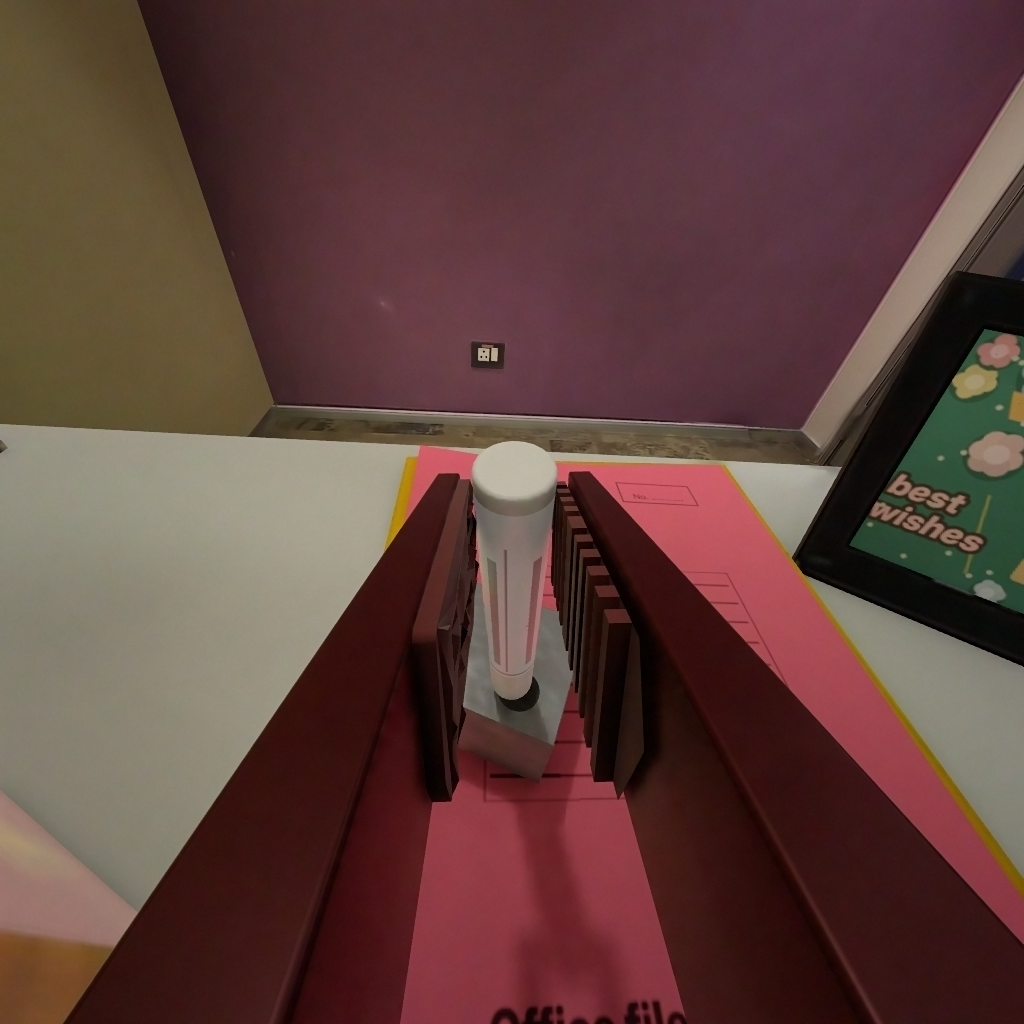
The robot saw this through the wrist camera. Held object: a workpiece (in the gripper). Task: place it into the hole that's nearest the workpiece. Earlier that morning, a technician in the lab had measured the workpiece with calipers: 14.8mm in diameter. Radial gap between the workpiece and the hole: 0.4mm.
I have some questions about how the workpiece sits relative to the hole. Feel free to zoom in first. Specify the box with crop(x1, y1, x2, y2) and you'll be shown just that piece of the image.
crop(400, 570, 620, 790)
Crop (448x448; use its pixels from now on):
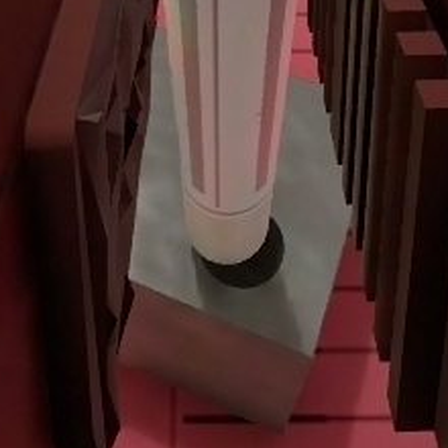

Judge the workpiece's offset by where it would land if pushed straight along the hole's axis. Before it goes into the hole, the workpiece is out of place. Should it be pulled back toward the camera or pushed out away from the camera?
Pulled back

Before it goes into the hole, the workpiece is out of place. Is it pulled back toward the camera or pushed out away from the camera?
Pushed out

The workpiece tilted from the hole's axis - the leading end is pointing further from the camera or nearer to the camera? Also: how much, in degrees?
8° further

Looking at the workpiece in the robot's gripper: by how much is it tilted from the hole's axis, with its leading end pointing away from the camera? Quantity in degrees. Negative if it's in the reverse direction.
8

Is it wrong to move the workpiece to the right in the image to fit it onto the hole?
No
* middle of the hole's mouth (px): x=241, y=244
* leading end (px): x=227, y=222
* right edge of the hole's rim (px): x=284, y=253
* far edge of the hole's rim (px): x=248, y=204
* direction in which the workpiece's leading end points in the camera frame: [-0.01, 0.64, 0.77]
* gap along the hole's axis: 4.5 mm
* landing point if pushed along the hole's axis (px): x=225, y=234
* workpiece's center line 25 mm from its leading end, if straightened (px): x=239, y=148
